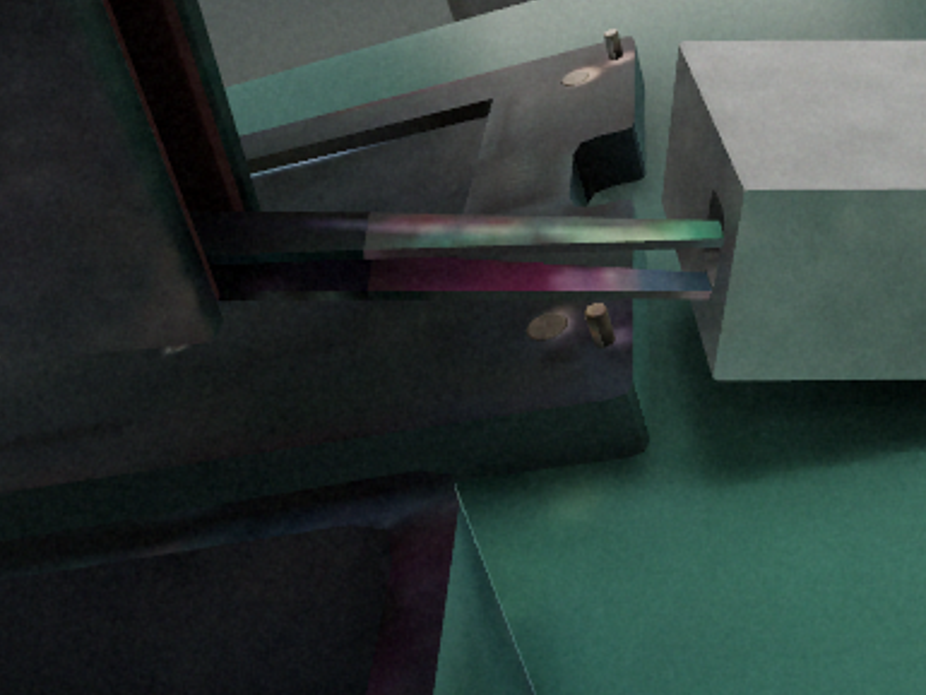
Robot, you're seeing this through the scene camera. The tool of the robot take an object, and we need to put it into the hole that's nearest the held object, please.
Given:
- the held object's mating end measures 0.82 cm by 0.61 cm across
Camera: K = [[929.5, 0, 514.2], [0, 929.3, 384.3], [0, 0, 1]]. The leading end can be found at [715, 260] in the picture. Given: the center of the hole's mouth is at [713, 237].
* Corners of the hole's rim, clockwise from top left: [712, 183], [725, 215], [713, 291], [702, 257]
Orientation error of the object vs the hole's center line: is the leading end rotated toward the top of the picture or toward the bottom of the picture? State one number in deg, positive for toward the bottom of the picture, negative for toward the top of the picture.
0.8
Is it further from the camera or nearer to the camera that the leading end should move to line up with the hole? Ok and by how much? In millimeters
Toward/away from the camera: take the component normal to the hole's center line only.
Further, 6.1 mm
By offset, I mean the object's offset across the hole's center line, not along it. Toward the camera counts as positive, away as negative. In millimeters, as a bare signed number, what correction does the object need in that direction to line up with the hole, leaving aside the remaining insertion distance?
-6.1
